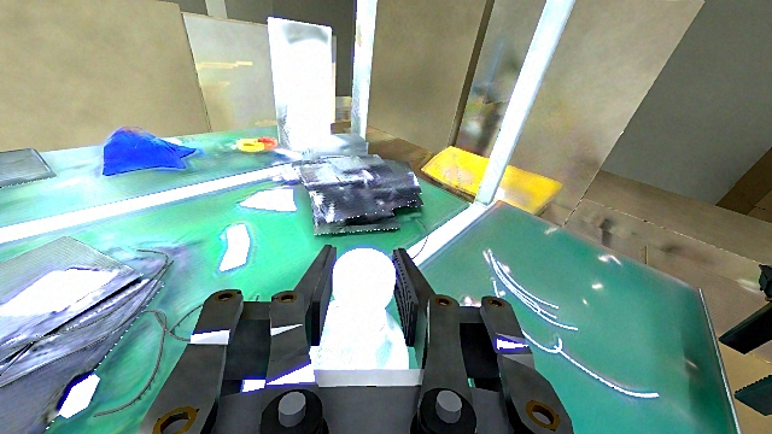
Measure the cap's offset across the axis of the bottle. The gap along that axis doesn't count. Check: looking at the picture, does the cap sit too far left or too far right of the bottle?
Too far left
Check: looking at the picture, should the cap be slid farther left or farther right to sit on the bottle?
Farther right
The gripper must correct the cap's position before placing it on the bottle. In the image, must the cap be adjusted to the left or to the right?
To the right
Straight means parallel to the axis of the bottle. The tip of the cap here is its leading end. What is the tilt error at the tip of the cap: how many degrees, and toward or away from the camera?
11° away from the camera
